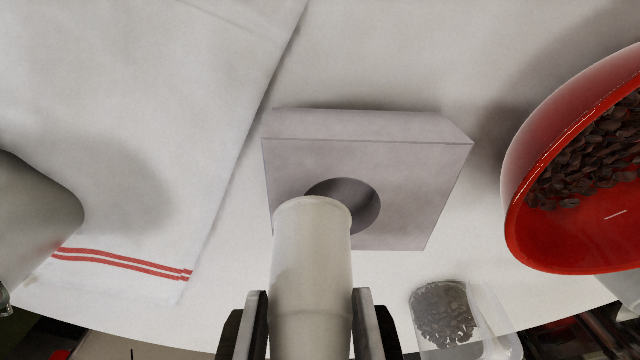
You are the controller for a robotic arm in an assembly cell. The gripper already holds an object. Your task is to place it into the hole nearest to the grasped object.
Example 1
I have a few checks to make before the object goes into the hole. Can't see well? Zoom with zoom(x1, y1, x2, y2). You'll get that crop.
zoom(190, 100, 450, 360)
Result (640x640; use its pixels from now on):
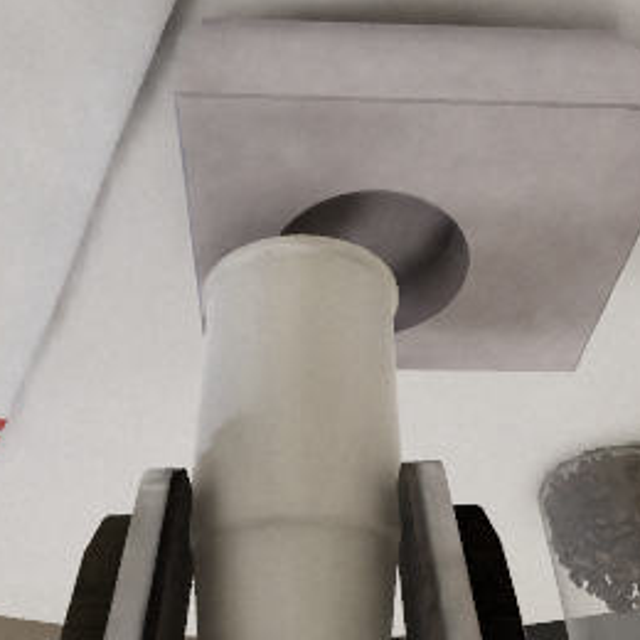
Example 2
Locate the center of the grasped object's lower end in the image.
[300, 297]
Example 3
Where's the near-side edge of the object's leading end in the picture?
[293, 233]
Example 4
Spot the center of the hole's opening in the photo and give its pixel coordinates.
[368, 270]
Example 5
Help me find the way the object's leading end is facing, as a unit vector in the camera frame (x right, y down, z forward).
[-0.03, -0.71, 0.70]
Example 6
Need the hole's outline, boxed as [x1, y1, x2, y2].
[269, 190, 468, 336]
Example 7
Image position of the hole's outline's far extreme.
[369, 336]
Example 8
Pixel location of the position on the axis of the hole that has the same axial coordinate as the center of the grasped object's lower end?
[372, 297]
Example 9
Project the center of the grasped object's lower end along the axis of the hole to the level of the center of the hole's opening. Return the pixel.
[301, 270]
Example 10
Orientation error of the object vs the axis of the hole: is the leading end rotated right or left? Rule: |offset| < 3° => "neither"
neither
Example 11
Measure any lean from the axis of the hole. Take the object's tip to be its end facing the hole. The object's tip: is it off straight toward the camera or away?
Toward, by 8°.
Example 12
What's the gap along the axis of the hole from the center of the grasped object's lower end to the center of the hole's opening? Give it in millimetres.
9 mm
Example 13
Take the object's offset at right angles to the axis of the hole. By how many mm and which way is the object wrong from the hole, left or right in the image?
17 mm left
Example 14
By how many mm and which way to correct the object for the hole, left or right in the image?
17 mm right
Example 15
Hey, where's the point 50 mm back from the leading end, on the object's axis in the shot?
[301, 534]
